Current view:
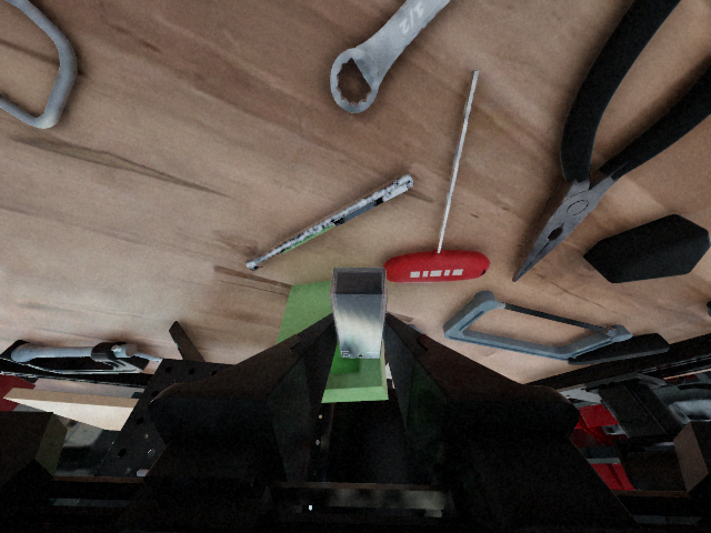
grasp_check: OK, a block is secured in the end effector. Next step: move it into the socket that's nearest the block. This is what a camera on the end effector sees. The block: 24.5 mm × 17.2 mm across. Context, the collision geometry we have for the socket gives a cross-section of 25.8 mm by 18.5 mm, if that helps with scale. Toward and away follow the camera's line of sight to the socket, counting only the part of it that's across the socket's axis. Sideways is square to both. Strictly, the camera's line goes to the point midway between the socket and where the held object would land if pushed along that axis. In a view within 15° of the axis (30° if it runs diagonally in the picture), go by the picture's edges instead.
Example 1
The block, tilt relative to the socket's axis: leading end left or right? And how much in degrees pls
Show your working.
Leading end at [360, 345]
50 mm back along its center line: [359, 299]
If it were straight, that would be at [341, 302]
The difference has a component of 17.3 px right
At about 2.07 px/mm, that's 17.3 / 2.07 = 8.4 mm
Its tail end leans asin(8.4 / 50) = 10° that way, so its leading end points left
Answer: Left, 10°

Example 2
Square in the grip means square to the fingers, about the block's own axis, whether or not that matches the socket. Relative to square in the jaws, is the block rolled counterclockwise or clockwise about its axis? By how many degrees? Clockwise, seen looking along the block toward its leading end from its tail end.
Clockwise, 1°

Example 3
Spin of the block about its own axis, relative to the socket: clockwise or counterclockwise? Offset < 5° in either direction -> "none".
none
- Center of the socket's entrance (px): [340, 358]
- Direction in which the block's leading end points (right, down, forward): [0.03, 0.71, 0.71]
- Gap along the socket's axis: 2.6 mm
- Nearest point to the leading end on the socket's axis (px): [339, 357]
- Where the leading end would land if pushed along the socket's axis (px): [361, 347]
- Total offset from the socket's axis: 15.4 mm
